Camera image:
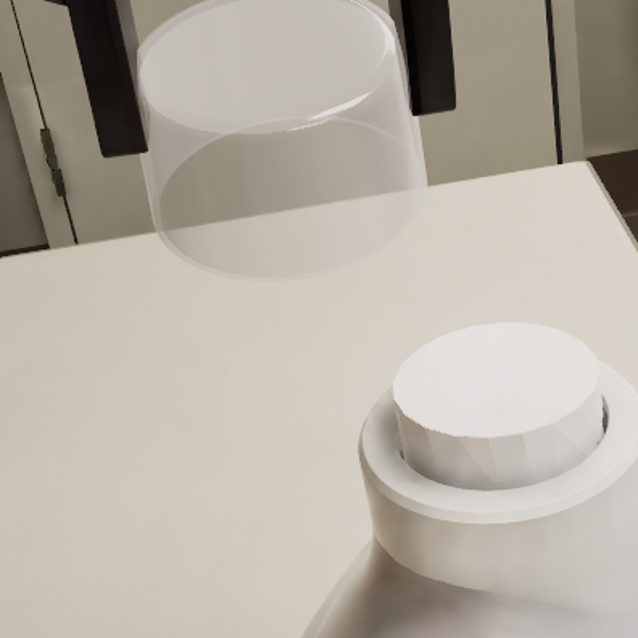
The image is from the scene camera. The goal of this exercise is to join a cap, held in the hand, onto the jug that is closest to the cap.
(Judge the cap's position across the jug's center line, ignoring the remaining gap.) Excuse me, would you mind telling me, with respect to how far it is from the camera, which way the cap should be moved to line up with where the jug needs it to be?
Farther from the camera
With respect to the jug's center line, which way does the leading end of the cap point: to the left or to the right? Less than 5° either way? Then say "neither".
neither
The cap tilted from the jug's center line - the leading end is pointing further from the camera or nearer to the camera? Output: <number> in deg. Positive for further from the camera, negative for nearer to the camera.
10
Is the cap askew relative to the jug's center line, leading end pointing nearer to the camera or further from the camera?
further
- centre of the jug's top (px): (495, 375)
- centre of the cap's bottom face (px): (291, 194)
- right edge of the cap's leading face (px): (429, 178)
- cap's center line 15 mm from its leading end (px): (278, 116)
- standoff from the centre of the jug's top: 51.1 mm
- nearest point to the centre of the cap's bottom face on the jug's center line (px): (469, 132)
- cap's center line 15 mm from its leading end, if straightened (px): (275, 109)
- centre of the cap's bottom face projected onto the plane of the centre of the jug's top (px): (336, 445)
